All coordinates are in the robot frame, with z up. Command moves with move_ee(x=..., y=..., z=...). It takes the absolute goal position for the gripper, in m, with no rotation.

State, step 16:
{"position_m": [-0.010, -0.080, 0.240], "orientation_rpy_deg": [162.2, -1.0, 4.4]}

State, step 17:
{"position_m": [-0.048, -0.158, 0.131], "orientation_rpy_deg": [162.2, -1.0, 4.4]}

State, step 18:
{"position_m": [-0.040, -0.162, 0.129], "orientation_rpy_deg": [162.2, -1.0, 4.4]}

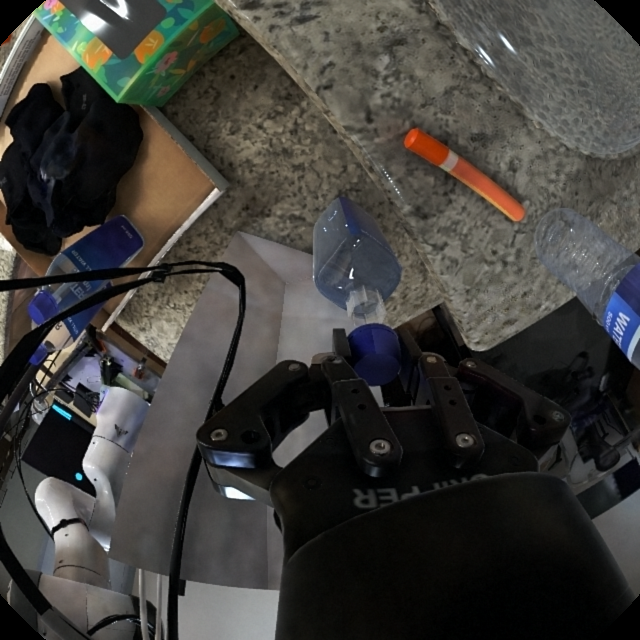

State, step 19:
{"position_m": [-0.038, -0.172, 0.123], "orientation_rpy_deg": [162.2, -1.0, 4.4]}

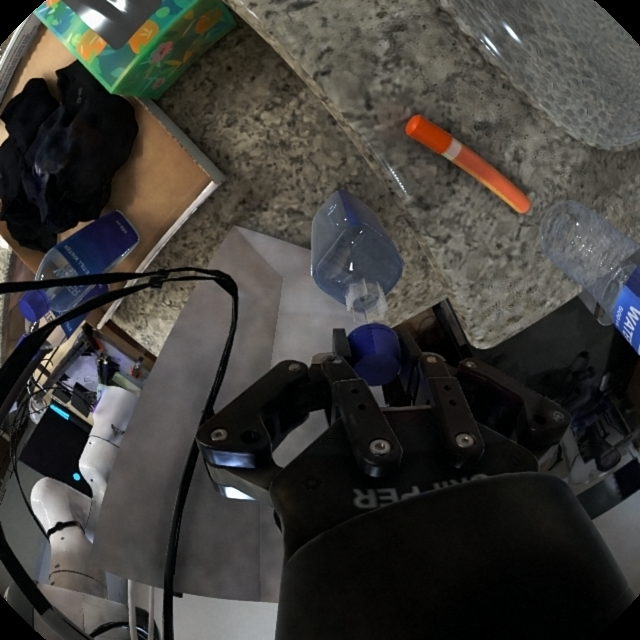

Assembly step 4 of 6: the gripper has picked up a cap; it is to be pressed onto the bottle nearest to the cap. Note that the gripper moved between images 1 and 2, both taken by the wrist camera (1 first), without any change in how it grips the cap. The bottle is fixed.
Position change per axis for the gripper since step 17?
[0.010, -0.014, -0.008]
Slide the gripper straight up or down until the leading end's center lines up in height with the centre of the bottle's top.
move_ee(x=-0.038, y=-0.172, z=0.097)
